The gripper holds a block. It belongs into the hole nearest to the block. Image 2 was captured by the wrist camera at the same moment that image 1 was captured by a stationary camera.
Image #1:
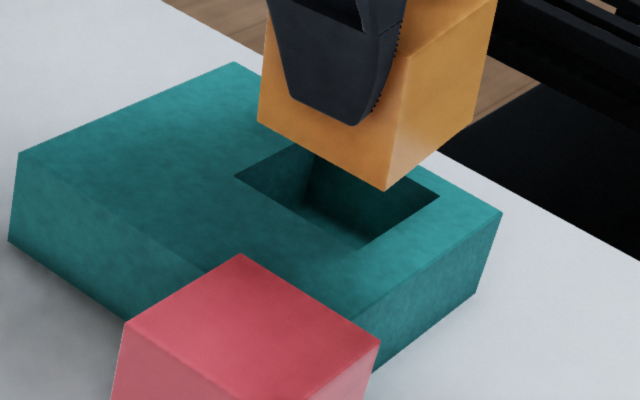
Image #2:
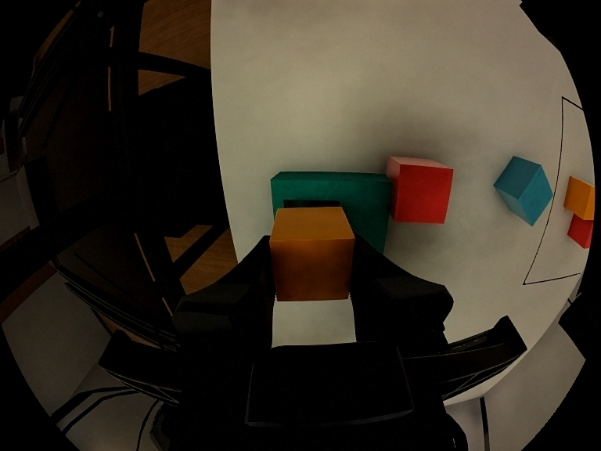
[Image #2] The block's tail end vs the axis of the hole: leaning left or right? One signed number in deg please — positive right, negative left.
+9
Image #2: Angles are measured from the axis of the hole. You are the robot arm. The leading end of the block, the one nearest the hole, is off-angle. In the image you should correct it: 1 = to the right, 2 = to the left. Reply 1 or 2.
1
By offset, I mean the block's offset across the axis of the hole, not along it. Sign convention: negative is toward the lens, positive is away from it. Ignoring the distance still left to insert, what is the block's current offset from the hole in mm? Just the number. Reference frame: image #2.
-4.5
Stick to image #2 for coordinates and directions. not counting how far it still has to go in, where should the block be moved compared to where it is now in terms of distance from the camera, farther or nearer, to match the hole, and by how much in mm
farther, 4.5 mm
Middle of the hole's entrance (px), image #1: (338, 186)
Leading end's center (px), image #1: (365, 122)
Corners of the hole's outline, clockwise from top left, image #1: (232, 175), (322, 128), (440, 196), (357, 250)
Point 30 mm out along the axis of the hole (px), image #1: (364, 89)
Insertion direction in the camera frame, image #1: [-0.22, 0.82, 0.53]
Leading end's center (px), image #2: (310, 235)
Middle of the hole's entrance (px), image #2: (311, 225)
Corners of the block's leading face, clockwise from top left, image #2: (277, 208), (342, 206), (339, 259), (282, 260)
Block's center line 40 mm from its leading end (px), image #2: (312, 274)
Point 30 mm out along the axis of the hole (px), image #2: (305, 245)
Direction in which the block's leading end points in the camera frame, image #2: [0.01, -0.45, 0.90]
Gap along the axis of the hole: 23.1 mm
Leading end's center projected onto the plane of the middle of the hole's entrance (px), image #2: (314, 220)
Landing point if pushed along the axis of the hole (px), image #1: (345, 196)
